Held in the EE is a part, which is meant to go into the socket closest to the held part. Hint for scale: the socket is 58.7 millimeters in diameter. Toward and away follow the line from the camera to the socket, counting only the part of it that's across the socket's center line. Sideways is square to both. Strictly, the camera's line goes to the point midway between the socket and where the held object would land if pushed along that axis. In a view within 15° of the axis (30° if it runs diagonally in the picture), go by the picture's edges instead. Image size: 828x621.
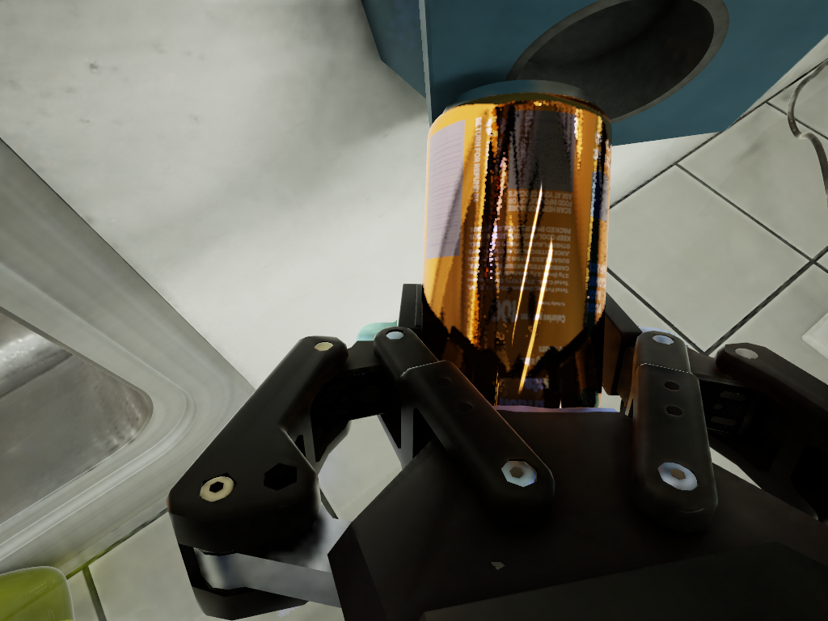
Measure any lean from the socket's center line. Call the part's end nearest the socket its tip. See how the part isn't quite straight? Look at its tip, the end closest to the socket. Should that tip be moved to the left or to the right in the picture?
Left

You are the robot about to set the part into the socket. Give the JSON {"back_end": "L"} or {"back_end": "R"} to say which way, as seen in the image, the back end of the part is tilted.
{"back_end": "L"}

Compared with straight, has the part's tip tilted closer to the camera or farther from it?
Closer to the camera.

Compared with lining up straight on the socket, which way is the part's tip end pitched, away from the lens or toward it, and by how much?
Toward the lens, 7°

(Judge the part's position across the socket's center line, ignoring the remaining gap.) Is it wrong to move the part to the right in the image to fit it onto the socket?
No

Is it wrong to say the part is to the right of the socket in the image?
Yes

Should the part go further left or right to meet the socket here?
right
